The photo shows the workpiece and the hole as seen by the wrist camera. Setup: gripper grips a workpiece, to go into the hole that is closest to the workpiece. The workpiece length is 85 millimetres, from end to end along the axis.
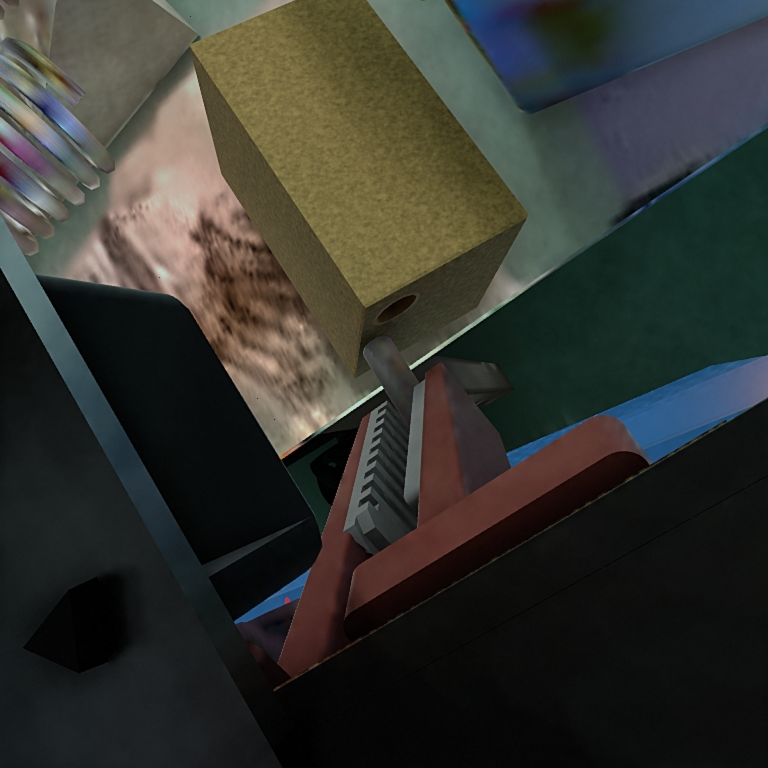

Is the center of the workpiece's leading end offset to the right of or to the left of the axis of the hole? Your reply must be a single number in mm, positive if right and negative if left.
-7.4
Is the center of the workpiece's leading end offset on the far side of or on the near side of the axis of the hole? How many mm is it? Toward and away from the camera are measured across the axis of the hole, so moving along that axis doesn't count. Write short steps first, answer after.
Leading end at (372, 341), hole at (396, 308)
Gap along the axis ≈ 0.7 mm
Pushed straight in, it lands at (370, 338)
Its miss has a component of 9.8 px to the far side
Scale that way ≈ 1.39 px/mm
Offset = 9.8 / 1.39 = 7.1 mm
Final answer: 7.1 mm to the far side
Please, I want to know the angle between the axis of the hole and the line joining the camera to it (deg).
74
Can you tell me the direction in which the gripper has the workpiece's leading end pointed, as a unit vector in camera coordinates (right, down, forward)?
[-0.55, -0.81, 0.19]
